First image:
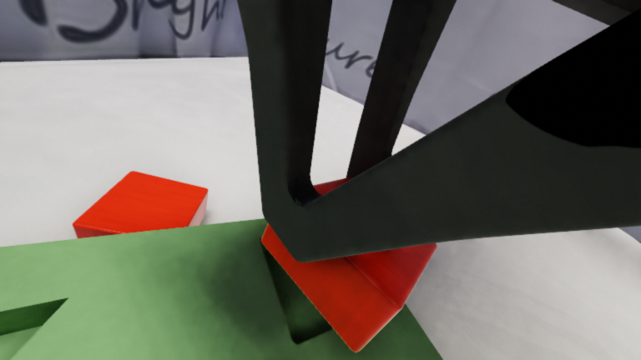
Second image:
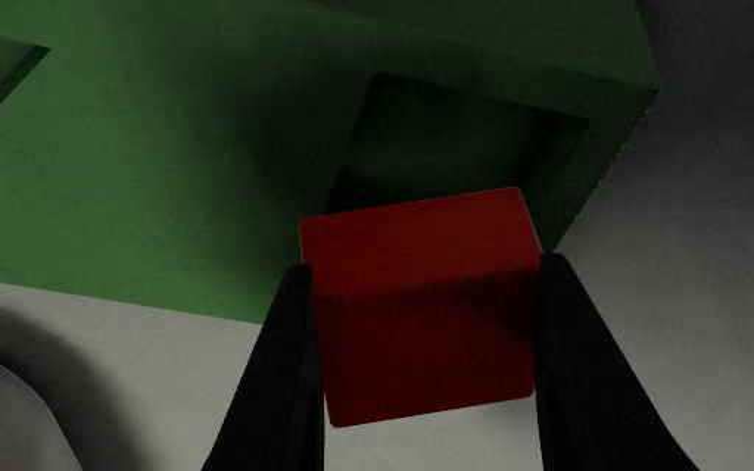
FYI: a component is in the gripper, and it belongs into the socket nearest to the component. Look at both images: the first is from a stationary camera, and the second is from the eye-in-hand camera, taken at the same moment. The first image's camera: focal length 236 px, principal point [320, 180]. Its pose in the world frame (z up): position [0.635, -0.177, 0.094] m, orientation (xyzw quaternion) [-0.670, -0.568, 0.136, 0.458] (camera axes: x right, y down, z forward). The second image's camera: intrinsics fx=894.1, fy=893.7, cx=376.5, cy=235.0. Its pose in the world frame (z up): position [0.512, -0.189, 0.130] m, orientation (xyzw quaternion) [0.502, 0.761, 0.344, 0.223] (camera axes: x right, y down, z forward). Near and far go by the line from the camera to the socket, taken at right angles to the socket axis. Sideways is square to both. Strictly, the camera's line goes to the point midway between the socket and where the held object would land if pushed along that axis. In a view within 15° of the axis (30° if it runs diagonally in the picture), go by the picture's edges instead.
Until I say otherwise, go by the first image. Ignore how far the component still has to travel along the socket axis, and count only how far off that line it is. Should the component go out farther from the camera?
Yes

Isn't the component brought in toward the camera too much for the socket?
Yes

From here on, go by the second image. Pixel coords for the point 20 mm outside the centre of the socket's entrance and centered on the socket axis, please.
[456, 274]

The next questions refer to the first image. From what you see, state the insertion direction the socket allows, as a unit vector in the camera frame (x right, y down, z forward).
[-0.34, 0.77, 0.54]

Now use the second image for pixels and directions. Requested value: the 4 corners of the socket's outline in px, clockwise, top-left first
[374, 69], [594, 119], [507, 261], [318, 226]

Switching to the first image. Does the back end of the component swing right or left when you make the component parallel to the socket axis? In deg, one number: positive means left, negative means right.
+1

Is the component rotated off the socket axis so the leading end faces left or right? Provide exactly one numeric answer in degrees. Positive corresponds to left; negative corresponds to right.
+1

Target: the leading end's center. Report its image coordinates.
[338, 262]

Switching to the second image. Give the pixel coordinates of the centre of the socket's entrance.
[448, 176]

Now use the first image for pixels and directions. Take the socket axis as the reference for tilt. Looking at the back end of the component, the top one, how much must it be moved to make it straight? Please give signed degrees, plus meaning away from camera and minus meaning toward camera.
-8°

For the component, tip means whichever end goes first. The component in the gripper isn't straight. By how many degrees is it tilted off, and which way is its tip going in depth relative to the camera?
8°, tip toward the camera

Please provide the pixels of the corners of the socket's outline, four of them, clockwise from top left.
[258, 236], [338, 224], [388, 304], [293, 346]

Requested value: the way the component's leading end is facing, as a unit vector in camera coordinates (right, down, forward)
[-0.41, 0.80, 0.43]

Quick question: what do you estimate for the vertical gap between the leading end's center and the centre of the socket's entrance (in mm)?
15.6

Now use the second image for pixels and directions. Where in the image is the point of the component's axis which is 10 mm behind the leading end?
[424, 324]

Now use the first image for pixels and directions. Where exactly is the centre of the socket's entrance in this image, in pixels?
[321, 269]

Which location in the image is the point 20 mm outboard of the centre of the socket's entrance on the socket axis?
[345, 230]

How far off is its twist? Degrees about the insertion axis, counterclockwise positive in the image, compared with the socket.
+20

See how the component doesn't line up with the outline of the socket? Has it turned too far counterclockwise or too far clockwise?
counterclockwise

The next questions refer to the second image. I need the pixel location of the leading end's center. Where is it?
[412, 272]

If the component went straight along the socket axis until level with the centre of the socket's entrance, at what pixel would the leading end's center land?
[409, 198]

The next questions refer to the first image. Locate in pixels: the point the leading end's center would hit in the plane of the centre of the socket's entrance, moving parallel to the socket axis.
[319, 291]

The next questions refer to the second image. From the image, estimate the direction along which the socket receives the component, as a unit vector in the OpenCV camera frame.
[-0.01, -0.75, 0.66]
